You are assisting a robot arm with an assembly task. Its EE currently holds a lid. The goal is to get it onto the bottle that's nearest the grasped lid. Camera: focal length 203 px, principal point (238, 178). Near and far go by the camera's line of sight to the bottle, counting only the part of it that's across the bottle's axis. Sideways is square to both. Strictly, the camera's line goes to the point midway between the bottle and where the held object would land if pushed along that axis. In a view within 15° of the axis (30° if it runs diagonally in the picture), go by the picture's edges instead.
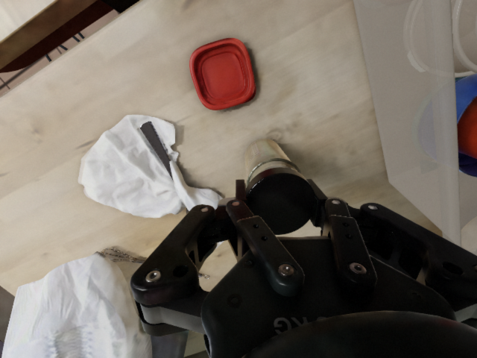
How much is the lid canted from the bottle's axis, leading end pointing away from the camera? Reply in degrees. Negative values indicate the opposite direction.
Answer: -0.6
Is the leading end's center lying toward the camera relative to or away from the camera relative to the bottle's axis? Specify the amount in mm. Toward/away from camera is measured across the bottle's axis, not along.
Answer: 5 mm toward
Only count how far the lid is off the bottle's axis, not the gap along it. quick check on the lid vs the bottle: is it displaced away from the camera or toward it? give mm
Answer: toward the camera, 5 mm
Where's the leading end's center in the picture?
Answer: (277, 198)
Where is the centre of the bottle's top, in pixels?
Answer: (276, 190)
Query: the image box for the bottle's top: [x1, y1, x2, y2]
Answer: [250, 165, 303, 213]
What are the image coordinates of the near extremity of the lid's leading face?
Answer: (265, 169)
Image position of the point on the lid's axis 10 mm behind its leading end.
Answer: (279, 205)
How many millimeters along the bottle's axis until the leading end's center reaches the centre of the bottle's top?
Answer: 20 mm
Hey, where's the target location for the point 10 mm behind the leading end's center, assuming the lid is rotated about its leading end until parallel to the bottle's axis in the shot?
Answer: (279, 205)
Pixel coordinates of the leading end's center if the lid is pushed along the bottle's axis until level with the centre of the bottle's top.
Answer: (272, 186)
